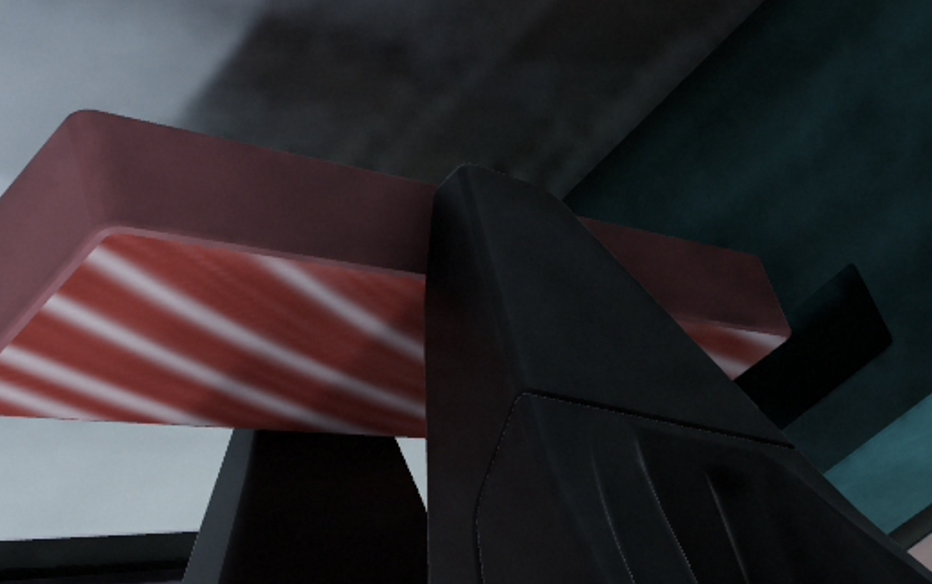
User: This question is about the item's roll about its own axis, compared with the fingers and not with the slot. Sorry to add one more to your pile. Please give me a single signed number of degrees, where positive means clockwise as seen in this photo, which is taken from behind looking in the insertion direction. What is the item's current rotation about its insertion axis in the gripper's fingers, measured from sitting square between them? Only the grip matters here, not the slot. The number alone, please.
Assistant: 3

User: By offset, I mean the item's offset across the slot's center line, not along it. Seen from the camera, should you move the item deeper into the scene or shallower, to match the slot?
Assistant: Shallower

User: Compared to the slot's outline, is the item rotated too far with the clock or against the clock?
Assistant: with
